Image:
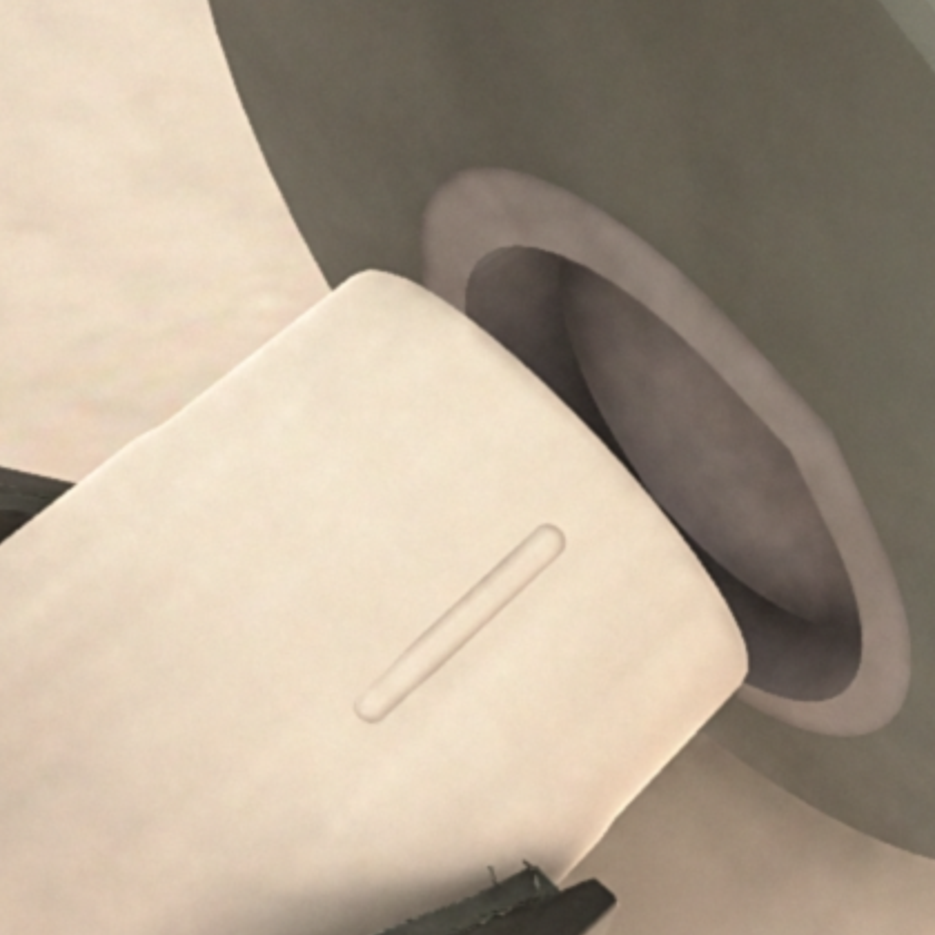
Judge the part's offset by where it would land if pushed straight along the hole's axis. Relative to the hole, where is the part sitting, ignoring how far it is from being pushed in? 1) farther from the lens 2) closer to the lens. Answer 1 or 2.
1
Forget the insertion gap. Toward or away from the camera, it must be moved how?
Toward the camera
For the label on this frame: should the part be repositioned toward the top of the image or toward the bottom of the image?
Bottom
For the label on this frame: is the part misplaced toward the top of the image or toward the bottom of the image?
Top
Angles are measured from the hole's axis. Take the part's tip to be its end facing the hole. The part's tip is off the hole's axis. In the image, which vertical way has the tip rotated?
Up
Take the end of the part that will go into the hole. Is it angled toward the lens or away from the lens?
Toward the lens
